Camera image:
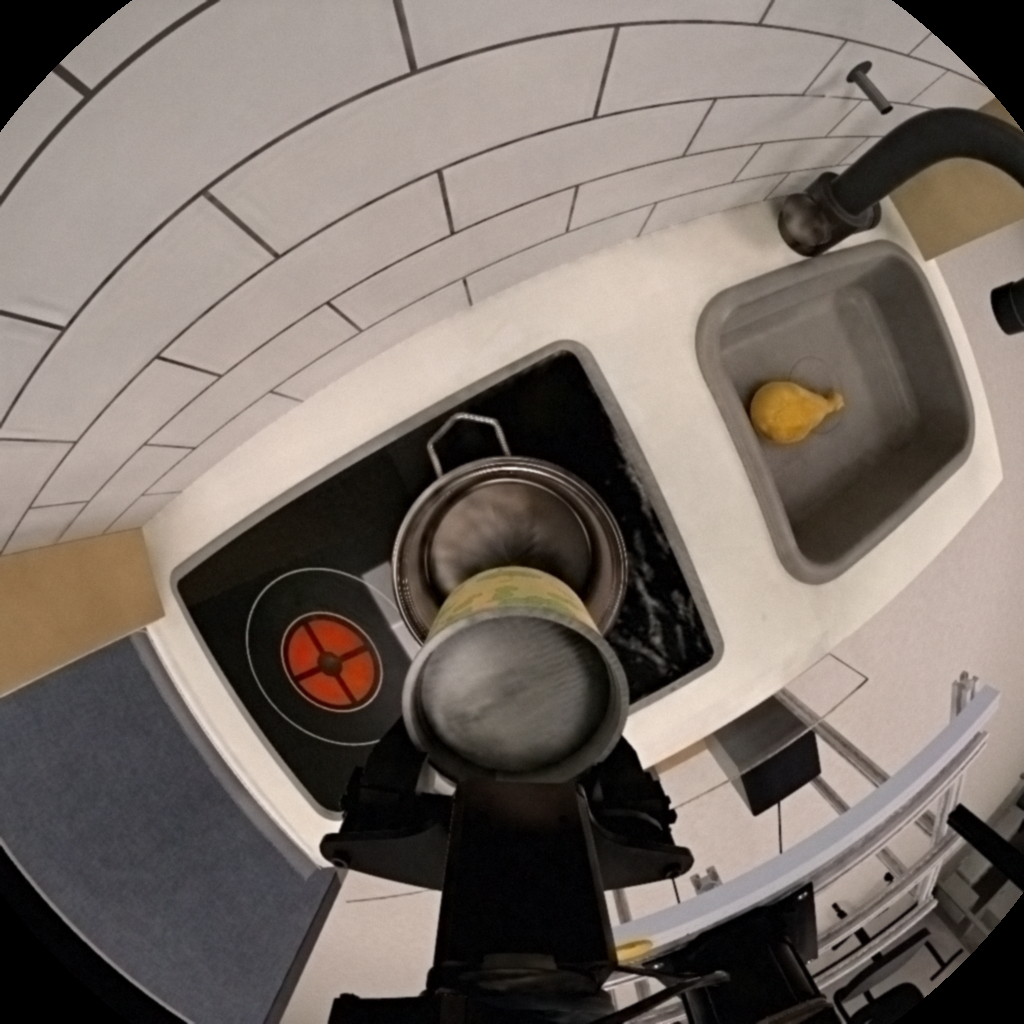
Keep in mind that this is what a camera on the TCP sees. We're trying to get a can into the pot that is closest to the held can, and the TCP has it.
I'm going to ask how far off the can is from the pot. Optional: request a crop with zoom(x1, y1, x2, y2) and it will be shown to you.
zoom(240, 310, 740, 810)
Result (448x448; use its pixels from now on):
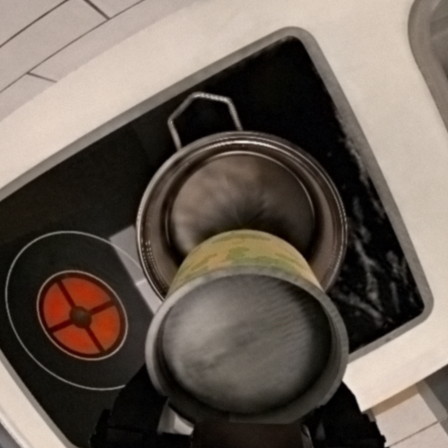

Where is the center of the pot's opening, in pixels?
(241, 240)

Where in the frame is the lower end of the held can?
(244, 299)

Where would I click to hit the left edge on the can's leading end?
(173, 299)

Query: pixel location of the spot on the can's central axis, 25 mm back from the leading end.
(245, 323)

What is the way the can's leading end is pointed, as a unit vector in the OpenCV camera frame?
[-0.01, -0.09, 1.00]

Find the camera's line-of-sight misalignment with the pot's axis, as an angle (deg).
14

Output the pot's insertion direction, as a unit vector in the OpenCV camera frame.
[-0.01, -0.09, 1.00]

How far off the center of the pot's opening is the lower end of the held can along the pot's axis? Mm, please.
Unclear when looking along the axis: roughly 0 to 13 mm. A look from the side would settle it.

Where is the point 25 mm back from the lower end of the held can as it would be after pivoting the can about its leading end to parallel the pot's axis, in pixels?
(245, 323)

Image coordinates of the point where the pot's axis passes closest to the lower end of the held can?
(241, 245)

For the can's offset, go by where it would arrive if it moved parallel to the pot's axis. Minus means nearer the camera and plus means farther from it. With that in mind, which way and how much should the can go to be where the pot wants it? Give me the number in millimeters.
-25.3 mm

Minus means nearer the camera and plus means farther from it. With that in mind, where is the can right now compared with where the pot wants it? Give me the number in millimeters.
+25.3 mm

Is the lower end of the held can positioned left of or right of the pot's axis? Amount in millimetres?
0.9 mm right

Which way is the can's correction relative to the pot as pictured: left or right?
Left
